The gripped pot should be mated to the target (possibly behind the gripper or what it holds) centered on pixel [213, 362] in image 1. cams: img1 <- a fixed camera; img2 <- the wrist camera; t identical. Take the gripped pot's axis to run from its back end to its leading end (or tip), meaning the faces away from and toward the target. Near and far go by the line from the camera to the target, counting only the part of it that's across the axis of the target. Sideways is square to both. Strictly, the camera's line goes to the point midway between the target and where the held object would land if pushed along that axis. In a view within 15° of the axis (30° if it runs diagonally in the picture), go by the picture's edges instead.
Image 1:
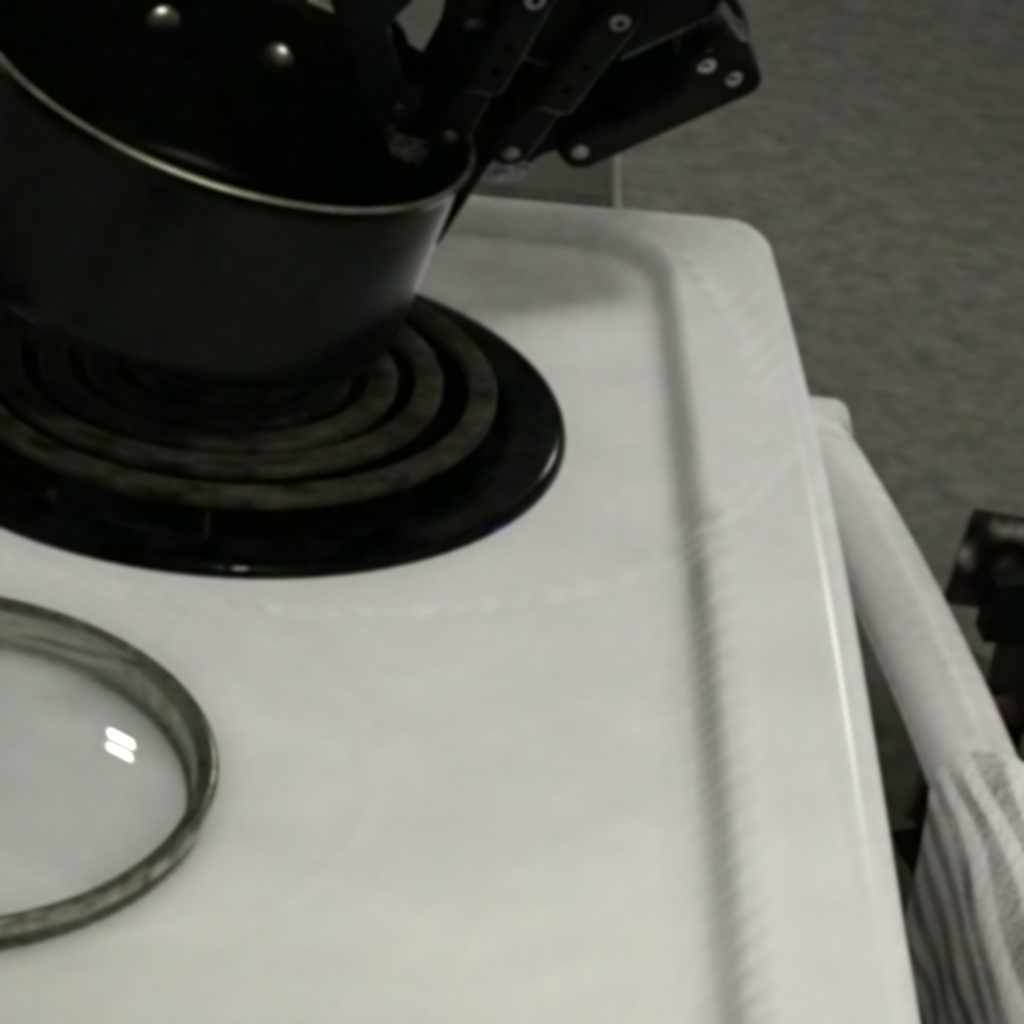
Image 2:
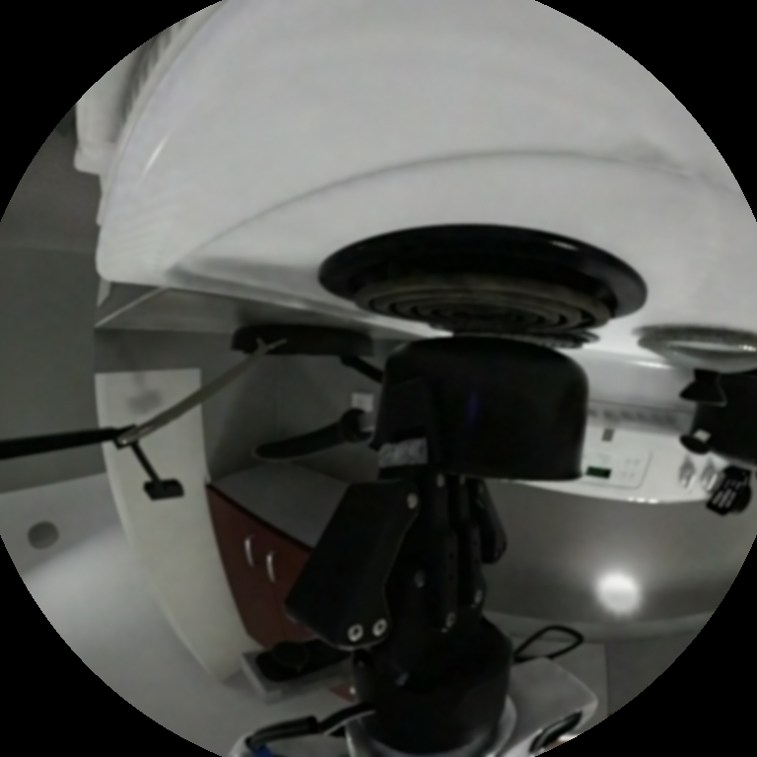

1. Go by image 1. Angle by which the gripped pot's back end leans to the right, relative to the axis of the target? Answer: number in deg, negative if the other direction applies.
14
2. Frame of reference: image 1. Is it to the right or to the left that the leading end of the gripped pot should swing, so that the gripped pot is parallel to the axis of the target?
Right
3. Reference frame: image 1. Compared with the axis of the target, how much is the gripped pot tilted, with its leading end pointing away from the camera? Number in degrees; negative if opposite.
2
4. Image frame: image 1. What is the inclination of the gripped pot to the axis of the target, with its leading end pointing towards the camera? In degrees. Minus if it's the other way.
-2
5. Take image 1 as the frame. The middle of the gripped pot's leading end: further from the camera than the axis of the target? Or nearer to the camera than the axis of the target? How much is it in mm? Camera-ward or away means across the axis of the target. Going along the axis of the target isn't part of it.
3.9 mm nearer
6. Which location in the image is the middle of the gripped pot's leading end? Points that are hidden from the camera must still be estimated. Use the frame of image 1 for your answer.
(158, 271)
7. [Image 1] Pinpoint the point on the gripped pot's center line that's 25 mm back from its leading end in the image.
(185, 193)
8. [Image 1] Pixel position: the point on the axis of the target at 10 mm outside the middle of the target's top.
(216, 330)
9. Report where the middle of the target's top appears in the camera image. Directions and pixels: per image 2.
(480, 317)
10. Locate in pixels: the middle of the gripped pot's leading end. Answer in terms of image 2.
(488, 363)
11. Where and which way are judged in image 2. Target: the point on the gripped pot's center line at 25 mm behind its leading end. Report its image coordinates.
(484, 401)
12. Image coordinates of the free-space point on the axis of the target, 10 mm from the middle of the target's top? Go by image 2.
(479, 333)
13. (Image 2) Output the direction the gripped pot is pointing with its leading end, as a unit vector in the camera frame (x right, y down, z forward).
[0.16, -0.98, 0.13]
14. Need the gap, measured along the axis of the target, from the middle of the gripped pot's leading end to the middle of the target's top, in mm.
28.4
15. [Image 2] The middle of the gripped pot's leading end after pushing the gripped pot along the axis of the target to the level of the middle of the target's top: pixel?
(490, 321)
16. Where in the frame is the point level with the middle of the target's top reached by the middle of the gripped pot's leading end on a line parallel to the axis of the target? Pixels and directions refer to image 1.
(151, 363)
